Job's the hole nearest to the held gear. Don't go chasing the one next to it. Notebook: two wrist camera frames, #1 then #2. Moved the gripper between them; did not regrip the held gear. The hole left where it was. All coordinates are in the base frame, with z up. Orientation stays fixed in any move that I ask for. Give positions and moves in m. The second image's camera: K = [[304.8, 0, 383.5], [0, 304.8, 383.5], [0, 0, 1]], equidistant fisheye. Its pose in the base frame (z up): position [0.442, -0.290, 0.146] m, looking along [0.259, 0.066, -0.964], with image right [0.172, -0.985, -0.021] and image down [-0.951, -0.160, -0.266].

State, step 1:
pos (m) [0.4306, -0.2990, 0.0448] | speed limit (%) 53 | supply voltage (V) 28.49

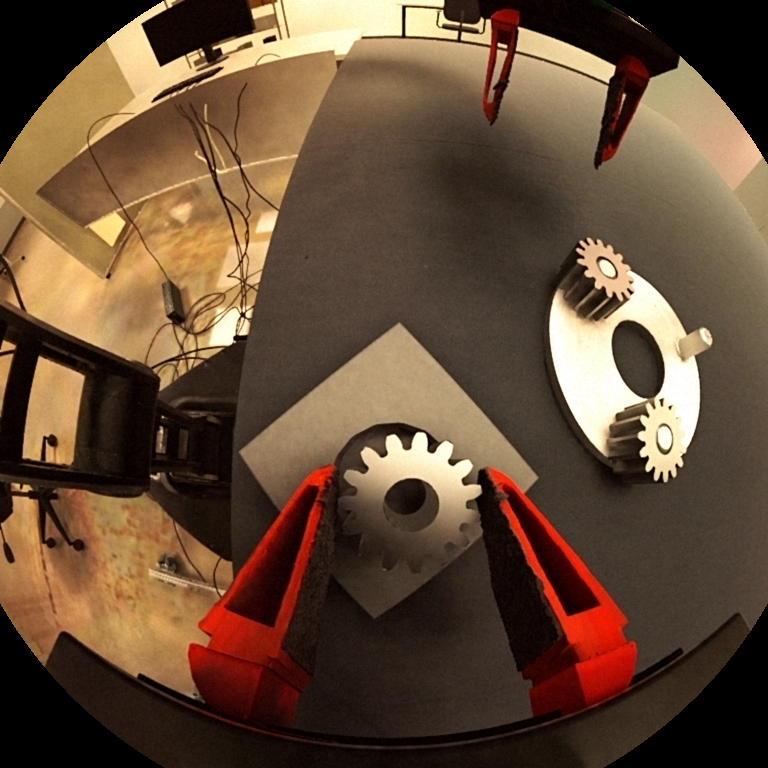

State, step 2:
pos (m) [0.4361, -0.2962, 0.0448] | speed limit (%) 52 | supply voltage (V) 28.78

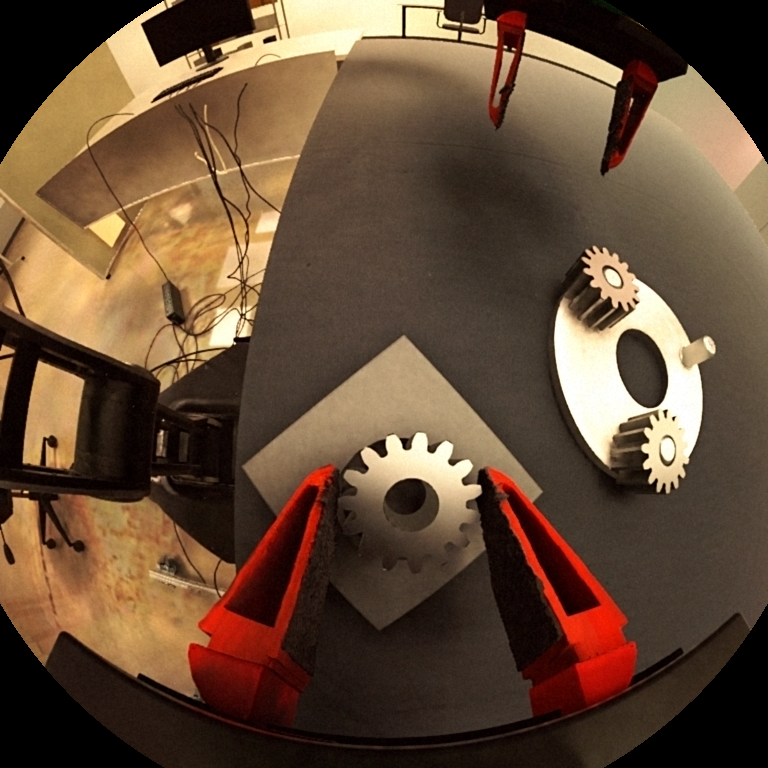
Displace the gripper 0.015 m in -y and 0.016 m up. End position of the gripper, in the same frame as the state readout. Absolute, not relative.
[0.4361, -0.3112, 0.0608]

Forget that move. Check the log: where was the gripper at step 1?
[0.4306, -0.2990, 0.0448]

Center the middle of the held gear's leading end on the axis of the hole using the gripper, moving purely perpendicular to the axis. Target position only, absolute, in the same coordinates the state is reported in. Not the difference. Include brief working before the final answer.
Now at [0.4361, -0.2962, 0.0448]
Move by [-0.0028, 0.0020, 0.0000]
x: 0.4361 - 0.0028 = 0.4333
y: -0.2962 + 0.0020 = -0.2942
z: 0.0448 + 0.0000 = 0.0448
=> [0.4333, -0.2942, 0.0448]
